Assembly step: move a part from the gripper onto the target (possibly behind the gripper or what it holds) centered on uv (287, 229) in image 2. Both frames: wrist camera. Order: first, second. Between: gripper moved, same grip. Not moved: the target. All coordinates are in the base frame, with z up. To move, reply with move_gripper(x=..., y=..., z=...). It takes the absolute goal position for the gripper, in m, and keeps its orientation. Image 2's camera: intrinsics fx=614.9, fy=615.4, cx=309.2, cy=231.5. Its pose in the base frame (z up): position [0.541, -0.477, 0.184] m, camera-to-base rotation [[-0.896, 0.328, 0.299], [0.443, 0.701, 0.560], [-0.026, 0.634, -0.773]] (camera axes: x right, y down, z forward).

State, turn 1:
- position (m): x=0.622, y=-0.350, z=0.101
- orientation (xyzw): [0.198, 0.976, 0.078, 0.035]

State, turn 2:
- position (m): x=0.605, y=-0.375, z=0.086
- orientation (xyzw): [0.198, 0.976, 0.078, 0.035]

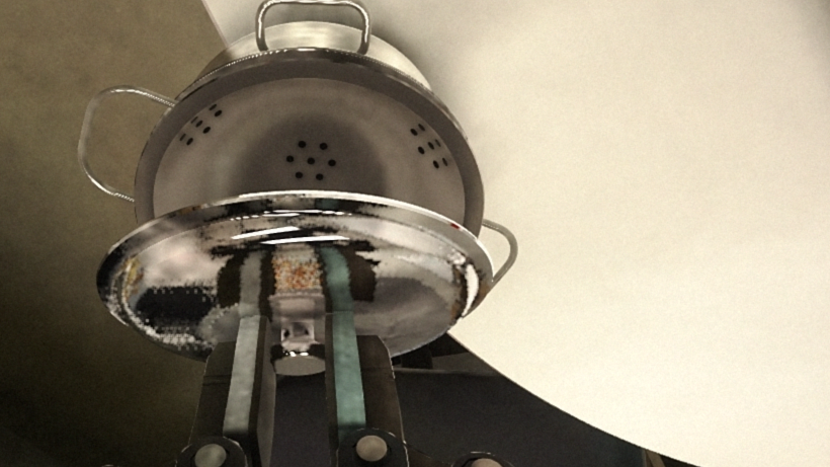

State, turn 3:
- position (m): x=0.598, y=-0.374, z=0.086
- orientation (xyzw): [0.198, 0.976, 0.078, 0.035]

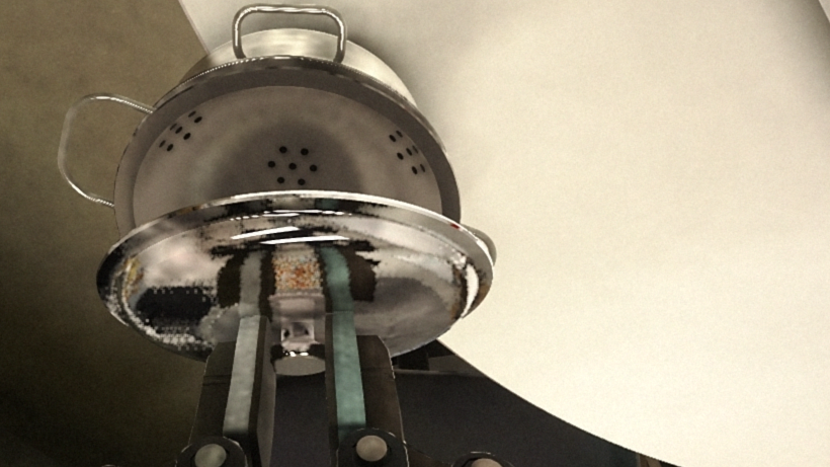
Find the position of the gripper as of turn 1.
x=0.622, y=-0.350, z=0.101
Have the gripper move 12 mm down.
move_gripper(x=0.598, y=-0.374, z=0.074)
